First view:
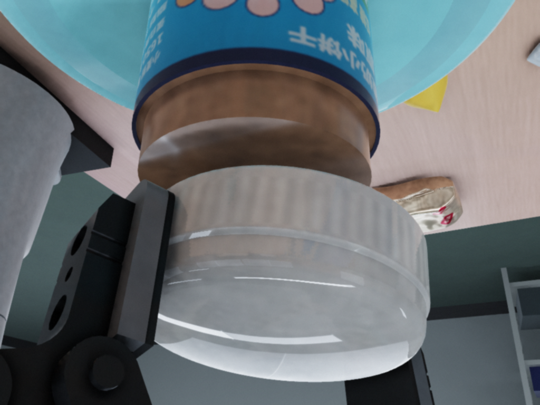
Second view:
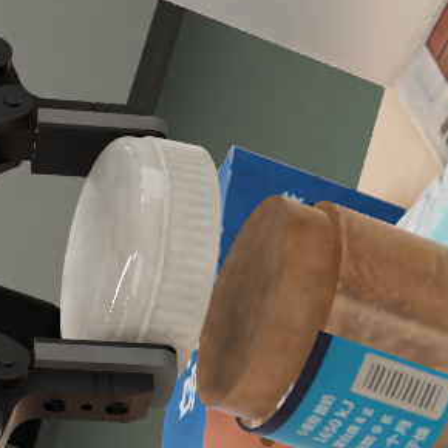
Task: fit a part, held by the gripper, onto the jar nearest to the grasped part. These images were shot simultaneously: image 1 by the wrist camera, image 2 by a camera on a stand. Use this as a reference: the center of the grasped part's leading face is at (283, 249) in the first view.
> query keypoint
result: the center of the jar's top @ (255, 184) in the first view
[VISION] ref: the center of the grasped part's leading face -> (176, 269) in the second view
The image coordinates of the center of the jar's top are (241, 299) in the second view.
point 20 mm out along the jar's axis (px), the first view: (252, 254)
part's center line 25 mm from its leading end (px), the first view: (272, 345)
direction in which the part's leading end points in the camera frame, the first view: [0.11, -0.82, 0.56]
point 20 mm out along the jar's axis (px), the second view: (175, 276)
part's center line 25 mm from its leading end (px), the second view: (90, 254)
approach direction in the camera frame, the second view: [0.91, 0.33, 0.26]
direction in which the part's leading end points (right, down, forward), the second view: [0.93, 0.18, 0.32]
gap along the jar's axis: 18.5 mm
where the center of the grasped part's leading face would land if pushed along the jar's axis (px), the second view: (236, 290)
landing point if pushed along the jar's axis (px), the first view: (283, 185)
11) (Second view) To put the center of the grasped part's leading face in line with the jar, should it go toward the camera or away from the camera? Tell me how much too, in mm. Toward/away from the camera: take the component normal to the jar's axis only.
toward, 7.5 mm
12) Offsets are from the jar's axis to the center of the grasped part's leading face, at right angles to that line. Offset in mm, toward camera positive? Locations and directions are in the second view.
-7.5 mm
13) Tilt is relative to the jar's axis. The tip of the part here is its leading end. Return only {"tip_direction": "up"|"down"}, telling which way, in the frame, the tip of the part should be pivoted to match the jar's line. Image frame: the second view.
{"tip_direction": "down"}
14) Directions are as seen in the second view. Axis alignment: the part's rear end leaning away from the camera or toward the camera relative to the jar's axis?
toward
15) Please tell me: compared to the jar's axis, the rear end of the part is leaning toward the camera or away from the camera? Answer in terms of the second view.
toward
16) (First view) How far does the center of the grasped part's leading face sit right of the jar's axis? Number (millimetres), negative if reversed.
+7.8
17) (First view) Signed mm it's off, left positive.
-7.8 mm
